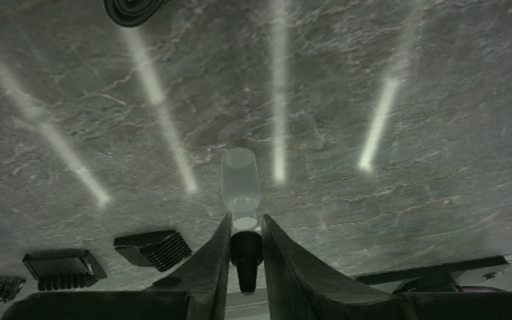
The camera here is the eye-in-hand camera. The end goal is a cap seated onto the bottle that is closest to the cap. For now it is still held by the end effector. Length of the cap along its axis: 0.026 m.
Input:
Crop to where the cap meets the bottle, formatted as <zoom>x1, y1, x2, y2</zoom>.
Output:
<zoom>210, 190, 320, 300</zoom>
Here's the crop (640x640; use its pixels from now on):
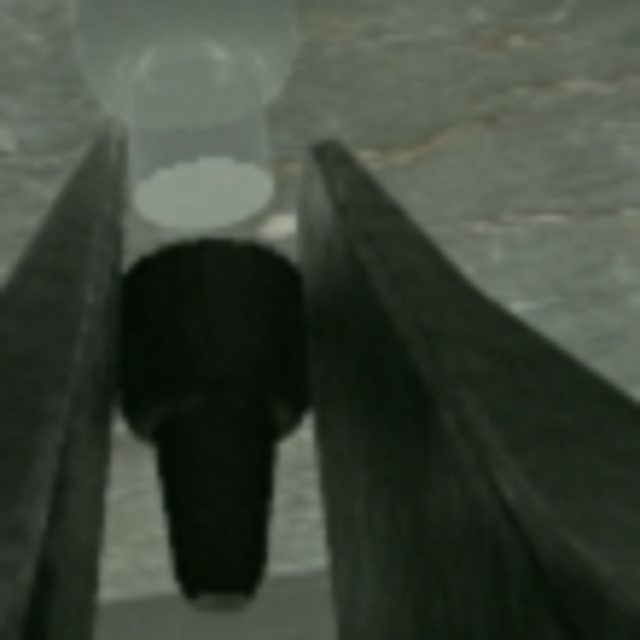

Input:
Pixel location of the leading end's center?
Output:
(211, 281)

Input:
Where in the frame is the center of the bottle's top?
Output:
(203, 195)

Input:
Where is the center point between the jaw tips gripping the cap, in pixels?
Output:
(212, 115)

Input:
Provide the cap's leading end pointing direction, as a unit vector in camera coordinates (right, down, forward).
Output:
[-0.05, -0.74, 0.68]

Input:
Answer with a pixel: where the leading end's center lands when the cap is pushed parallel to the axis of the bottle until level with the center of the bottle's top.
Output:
(205, 223)

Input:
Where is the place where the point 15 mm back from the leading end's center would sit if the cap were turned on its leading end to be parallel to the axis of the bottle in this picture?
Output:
(230, 460)

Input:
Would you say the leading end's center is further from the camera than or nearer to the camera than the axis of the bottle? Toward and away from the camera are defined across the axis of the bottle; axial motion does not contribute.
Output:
further

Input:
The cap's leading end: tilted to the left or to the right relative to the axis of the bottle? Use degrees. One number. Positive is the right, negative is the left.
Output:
3.9

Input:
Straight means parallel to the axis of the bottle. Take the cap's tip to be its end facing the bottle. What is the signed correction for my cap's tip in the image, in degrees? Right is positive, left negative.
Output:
-3.9°
